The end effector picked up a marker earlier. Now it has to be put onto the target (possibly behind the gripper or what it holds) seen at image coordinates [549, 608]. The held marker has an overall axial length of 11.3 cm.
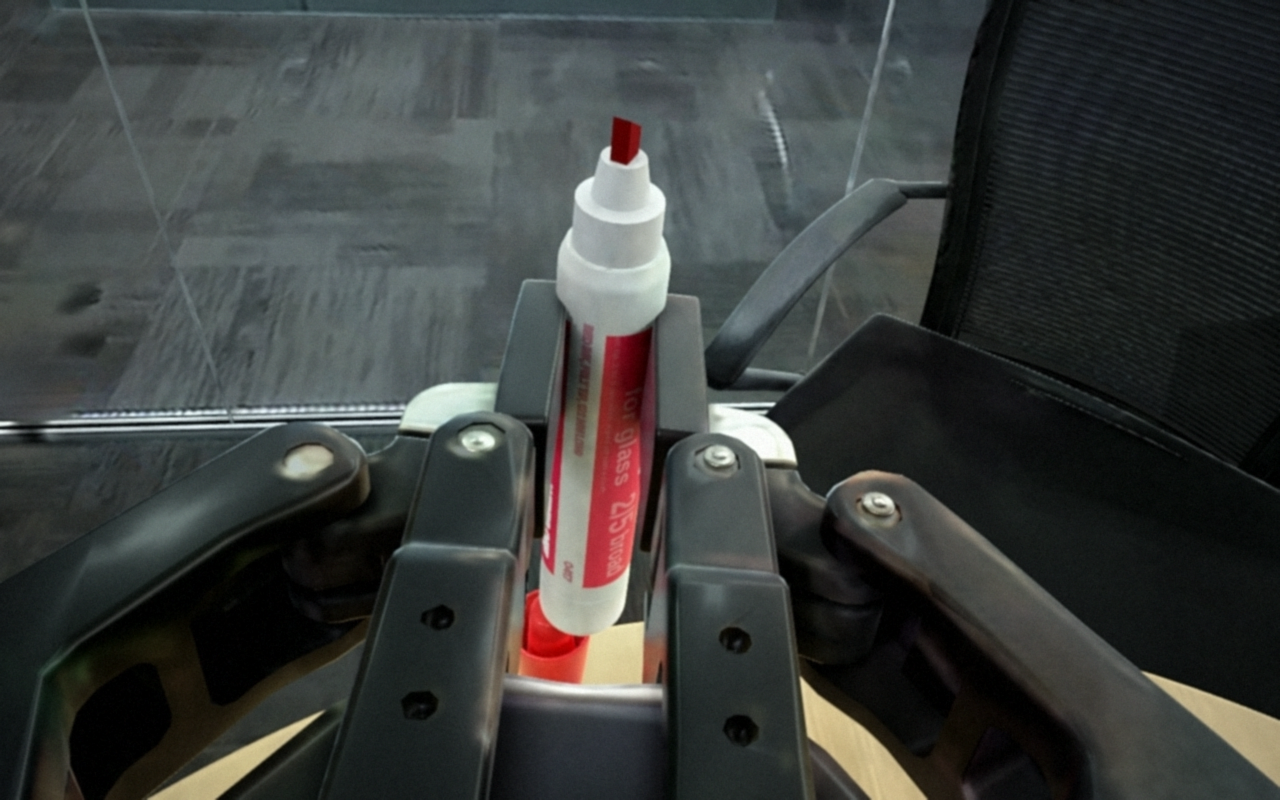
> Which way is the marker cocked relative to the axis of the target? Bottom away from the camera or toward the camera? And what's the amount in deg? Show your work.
If it were straight, the marker would be seen about 35° from end-on
It's seen about 34° from end-on
Its top leans 35 - 34 = 1° toward the camera, so its bottom points away from the camera
Final answer: Away, 1 degree
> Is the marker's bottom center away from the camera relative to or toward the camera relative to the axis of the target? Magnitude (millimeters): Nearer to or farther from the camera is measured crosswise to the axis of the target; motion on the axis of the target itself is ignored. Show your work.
Bottom at (581, 600), target at (549, 608)
Gap along the axis ≈ 6.2 mm
Pushed straight on, it lands at (581, 616)
Its miss has a component of 9.1 px toward the camera
Scale that way ≈ 3.87 px/mm
Offset = 9.1 / 3.87 = 2.4 mm
Final answer: Toward, 2.4 mm
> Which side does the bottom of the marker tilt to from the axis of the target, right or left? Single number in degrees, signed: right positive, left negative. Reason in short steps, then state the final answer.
Bottom at (581, 600)
50 mm back along its center line: (597, 440)
If it were straight, that would be at (582, 435)
The difference has a component of 14.4 px right
At about 5.63 px/mm, that's 14.4 / 5.63 = 2.6 mm
Its top leans asin(2.6 / 50) = 3° that way, so its bottom points left
Final answer: -3
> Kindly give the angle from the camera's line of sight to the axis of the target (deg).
34 degrees
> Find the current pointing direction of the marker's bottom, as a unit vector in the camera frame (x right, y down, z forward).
[-0.10, 0.71, 0.69]
